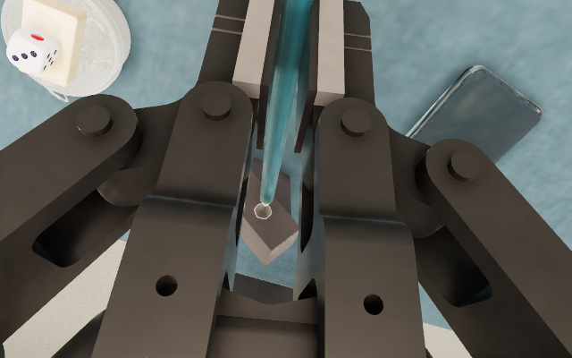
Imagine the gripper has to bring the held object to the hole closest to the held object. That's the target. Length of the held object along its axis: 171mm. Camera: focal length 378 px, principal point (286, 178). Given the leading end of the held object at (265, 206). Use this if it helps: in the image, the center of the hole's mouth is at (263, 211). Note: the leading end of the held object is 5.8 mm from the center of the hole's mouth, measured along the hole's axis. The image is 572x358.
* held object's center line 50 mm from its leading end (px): (270, 173)
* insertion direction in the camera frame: [-0.17, 0.49, 0.85]
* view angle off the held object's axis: 18°
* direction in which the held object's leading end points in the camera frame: [-0.10, 0.37, 0.92]
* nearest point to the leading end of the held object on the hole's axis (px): (264, 206)
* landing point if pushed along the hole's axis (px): (263, 211)

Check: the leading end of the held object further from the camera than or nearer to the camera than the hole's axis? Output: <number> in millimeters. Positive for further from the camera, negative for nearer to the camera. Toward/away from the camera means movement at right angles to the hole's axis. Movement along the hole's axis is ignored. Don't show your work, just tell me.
0.2

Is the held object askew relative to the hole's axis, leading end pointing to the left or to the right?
right

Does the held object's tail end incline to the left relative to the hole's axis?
yes

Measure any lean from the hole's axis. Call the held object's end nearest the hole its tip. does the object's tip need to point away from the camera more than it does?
no

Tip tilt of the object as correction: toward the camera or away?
As correction, the tip should be tilted 9° toward the camera.
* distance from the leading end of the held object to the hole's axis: 0.6 mm
